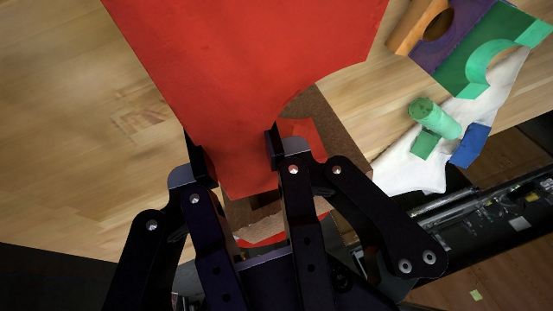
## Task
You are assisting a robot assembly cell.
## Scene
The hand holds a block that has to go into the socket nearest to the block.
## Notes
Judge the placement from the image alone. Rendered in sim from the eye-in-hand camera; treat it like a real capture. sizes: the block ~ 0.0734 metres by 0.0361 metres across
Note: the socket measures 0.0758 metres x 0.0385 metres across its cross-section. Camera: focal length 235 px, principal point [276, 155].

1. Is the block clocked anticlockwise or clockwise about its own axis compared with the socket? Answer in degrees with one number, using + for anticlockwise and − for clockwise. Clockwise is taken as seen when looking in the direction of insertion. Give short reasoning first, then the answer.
Across its leading end, its midline runs from [226, 180] to [313, 158]
Matched to the socket, that would run from [227, 183] to [312, 155]
So it's rolled about 4° clockwise
Answer: -4
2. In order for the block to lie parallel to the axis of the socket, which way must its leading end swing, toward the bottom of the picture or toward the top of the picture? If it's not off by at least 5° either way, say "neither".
neither
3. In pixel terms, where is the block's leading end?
[271, 168]
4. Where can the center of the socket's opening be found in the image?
[285, 173]
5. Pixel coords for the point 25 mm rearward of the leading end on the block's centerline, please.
[269, 154]
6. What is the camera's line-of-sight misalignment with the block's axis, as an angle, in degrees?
24
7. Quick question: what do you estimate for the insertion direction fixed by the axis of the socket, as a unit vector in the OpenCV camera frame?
[0.30, 0.48, 0.83]
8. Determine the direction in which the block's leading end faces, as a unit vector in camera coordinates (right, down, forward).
[0.02, 0.46, 0.89]
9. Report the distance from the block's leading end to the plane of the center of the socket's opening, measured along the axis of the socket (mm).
13.1
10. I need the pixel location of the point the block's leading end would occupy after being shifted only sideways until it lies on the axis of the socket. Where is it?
[281, 166]
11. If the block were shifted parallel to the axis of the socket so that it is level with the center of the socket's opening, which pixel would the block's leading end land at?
[275, 175]
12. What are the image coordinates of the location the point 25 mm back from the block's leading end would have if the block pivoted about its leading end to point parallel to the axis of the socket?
[260, 154]
